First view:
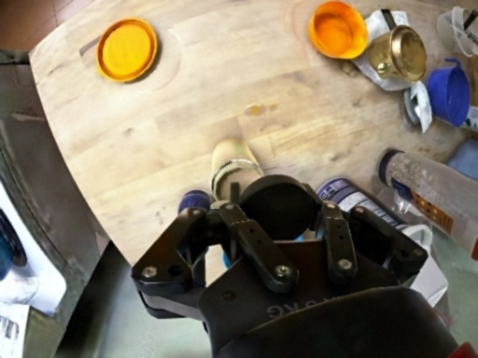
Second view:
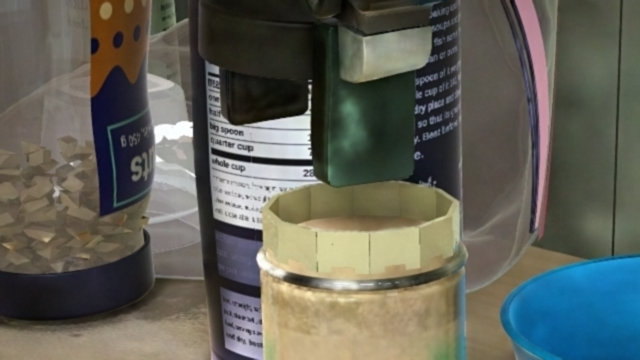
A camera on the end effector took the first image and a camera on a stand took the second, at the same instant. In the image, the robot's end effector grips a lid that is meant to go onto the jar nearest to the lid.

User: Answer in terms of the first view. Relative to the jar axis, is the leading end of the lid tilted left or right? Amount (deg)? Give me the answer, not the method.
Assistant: Right, 4 deg

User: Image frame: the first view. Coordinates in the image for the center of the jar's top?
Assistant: (240, 191)

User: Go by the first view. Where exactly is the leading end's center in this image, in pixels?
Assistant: (274, 207)

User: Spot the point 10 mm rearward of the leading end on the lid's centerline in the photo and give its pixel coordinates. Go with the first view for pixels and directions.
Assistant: (276, 215)

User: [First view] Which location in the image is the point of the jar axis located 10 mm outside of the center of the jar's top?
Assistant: (241, 197)

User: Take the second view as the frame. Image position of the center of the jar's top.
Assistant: (360, 205)

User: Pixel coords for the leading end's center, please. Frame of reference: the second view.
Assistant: (308, 53)

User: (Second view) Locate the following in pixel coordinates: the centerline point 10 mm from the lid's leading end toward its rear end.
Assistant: (308, 11)

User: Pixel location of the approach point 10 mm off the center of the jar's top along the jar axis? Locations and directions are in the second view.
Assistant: (360, 162)

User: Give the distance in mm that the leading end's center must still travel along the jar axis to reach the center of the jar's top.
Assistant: 31.5 mm

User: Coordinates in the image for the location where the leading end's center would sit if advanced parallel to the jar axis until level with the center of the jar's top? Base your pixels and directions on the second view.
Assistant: (311, 186)

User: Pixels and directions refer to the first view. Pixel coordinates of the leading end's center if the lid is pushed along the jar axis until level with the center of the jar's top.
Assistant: (264, 187)
